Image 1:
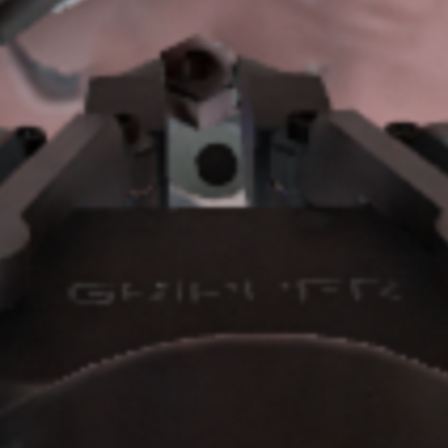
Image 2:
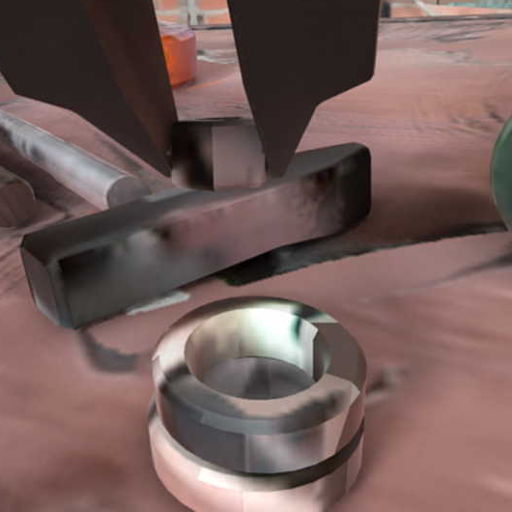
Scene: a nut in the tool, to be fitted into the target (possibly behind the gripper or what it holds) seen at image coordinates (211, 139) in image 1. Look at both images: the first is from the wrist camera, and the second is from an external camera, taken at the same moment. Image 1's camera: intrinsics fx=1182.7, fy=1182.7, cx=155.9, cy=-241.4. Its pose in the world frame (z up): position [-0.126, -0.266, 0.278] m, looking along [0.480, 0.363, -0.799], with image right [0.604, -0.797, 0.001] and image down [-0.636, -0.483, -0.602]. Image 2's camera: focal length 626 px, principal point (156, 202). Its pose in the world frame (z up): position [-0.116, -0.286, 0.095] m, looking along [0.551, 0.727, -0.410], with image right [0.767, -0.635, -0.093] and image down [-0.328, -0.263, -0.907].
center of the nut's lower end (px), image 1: (197, 98)
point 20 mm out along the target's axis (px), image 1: (215, 106)
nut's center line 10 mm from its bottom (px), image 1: (198, 65)
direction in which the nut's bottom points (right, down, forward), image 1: [0.01, 0.79, 0.62]
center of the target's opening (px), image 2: (256, 349)
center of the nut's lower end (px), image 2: (221, 184)
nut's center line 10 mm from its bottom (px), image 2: (219, 118)
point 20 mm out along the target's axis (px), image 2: (253, 252)
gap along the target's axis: 33.9 mm
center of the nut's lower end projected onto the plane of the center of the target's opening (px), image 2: (231, 361)
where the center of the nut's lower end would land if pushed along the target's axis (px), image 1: (193, 156)
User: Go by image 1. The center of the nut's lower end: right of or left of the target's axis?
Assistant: left
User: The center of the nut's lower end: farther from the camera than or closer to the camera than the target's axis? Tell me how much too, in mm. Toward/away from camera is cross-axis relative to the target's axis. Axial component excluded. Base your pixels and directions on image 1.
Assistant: closer, 4.1 mm
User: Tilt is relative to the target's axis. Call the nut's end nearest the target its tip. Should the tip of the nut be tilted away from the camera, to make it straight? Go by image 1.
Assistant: Yes
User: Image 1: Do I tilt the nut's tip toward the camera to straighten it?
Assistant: No.
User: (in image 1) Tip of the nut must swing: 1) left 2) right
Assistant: 1
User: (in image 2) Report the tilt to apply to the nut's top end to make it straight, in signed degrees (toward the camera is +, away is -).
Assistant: +15°
